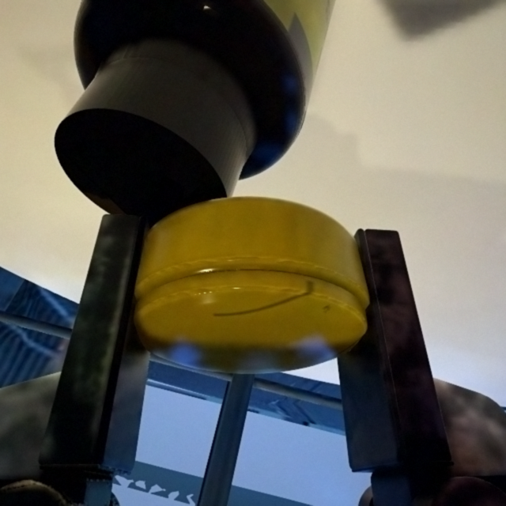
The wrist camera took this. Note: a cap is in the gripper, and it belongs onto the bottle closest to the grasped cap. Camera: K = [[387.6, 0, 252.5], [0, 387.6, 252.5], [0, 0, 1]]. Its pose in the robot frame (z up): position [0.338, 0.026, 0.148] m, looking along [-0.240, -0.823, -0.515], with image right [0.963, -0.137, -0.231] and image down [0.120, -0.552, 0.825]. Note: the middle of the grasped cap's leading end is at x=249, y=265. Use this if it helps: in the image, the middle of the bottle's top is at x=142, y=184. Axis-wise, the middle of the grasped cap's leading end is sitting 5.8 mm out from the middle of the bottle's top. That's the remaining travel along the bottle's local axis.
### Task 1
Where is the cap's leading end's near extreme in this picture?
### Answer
x=291, y=200

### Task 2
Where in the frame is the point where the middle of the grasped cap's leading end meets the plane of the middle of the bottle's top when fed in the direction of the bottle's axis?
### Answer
x=256, y=240

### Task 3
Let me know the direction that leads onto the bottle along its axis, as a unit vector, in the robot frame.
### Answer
[0.00, 0.00, -1.00]

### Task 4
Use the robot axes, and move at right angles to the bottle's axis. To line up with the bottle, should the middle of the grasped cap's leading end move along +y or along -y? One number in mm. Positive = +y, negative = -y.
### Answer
13.7

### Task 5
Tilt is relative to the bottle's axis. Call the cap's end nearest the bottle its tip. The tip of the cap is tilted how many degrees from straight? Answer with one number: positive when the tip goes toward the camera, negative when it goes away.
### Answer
-4.6°

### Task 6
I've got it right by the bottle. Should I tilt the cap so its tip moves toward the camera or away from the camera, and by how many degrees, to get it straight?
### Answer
Tip toward the camera, 4.6°

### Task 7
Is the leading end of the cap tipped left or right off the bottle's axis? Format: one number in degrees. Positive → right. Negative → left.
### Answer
-12.8

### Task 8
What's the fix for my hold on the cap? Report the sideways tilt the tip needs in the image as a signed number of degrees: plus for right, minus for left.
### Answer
12.8°

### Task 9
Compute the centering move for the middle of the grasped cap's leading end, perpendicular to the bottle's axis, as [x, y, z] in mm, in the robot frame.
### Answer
[-19.2, 13.7, 0.0]

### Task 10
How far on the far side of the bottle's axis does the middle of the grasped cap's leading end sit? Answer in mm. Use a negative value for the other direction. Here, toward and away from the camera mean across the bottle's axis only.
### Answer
3.5

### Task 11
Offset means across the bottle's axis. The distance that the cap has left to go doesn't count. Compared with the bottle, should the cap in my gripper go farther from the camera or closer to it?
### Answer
It should go closer to the camera.

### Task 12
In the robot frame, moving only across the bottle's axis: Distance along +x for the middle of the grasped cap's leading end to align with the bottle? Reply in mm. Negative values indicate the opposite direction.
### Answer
-19.2

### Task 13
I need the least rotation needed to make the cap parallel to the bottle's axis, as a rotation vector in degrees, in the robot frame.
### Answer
[-2, -13, 0]

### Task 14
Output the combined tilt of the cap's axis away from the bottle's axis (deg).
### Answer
13.6
